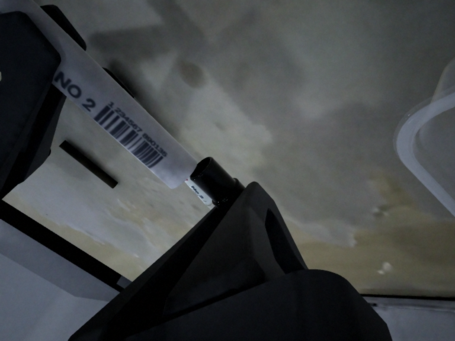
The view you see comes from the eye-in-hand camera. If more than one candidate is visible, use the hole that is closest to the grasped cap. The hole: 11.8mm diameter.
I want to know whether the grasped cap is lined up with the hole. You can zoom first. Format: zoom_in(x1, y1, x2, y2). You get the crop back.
zoom_in(150, 130, 250, 230)
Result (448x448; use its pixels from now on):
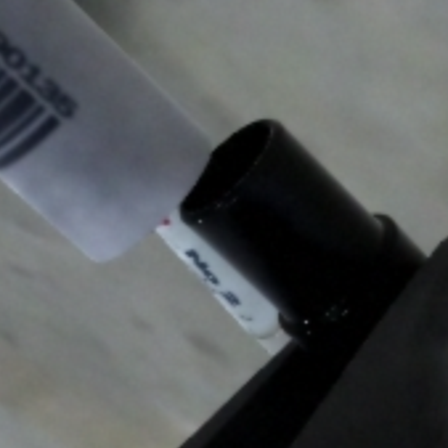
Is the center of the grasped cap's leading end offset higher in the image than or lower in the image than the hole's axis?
higher
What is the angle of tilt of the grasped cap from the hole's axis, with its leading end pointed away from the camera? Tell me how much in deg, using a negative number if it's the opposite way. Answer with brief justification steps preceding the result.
Leading end at (225,166)
10 mm back along its center line: (304,241)
If it were straight, that would be at (304,242)
The difference has a component of 0.4 px farther from the camera
At about 4.49 px/mm, that's 0.4 / 4.49 = 0.1 mm
Its tail end leans asin(0.1 / 10) = 1° that way, so its leading end points closer to the camera
=> -1
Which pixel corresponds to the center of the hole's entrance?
(151,197)
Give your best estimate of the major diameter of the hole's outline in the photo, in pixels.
146
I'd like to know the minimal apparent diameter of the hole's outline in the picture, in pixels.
43
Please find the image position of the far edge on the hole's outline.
(137,181)
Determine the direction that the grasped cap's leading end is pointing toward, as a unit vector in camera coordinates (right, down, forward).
[-0.65, -0.66, -0.39]
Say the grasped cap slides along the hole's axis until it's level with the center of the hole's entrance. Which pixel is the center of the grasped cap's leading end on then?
(202,143)
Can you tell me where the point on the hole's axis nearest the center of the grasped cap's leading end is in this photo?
(175,219)
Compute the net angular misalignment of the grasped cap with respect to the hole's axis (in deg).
1
